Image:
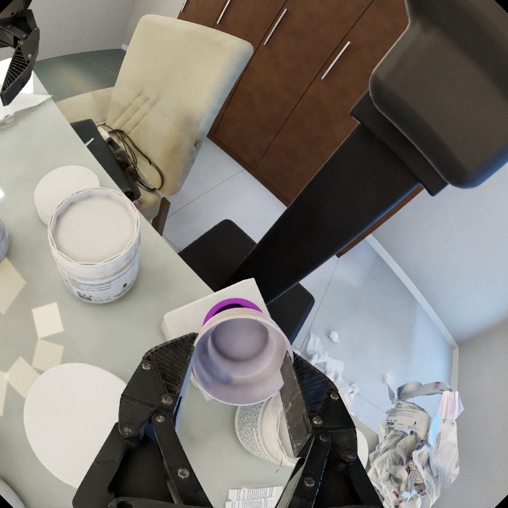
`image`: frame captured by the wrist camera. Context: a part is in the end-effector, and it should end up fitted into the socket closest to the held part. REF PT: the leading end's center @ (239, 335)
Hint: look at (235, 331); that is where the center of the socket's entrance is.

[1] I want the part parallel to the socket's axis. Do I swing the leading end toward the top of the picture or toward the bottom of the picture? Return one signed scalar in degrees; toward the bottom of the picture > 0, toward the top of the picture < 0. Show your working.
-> Leading end at (239, 335)
50 mm back along its center line: (241, 360)
If it were straight, that would be at (258, 348)
The difference has a component of 12.4 px toward the bottom of the picture
At about 1.51 px/mm, that's 12.4 / 1.51 = 8.2 mm
Its back end leans asin(8.2 / 50) = 9° that way, so its leading end points toward the top of the picture
So: +9
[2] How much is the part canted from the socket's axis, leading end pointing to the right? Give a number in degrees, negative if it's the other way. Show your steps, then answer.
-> Leading end at (239, 335)
50 mm back along its center line: (241, 360)
If it were straight, that would be at (258, 348)
The difference has a component of 15.5 px to the left
At about 1.54 px/mm, that's 15.5 / 1.54 = 10.1 mm
Its back end leans asin(10.1 / 50) = 12° that way, so its leading end points to the right
So: +12
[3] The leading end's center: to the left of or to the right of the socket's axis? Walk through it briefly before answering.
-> Leading end at (239, 335), socket at (235, 331)
Gap along the axis ≈ 5.3 mm
Pushed straight in, it lands at (237, 334)
Its miss has a component of 1.9 px to the right
Scale that way ≈ 1.16 px/mm
Offset = 1.9 / 1.16 = 1.6 mm
So: Right
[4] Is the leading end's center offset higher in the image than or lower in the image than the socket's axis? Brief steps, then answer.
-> Leading end at (239, 335), socket at (235, 331)
Gap along the axis ≈ 5.3 mm
Pushed straight in, it lands at (237, 334)
Its miss has a component of 3.1 px toward the bottom of the picture
Scale that way ≈ 1.15 px/mm
Offset = 3.1 / 1.15 = 2.7 mm
So: Lower
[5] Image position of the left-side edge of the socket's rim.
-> (207, 331)
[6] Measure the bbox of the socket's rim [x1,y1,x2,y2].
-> [207, 303, 262, 358]
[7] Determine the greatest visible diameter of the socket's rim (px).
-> 56 px
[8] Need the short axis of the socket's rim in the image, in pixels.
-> 54 px
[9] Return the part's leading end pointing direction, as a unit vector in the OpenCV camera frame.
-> [-0.09, 0.00, 1.00]
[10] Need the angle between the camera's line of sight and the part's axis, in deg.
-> 19°
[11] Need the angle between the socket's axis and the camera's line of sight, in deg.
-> 15°
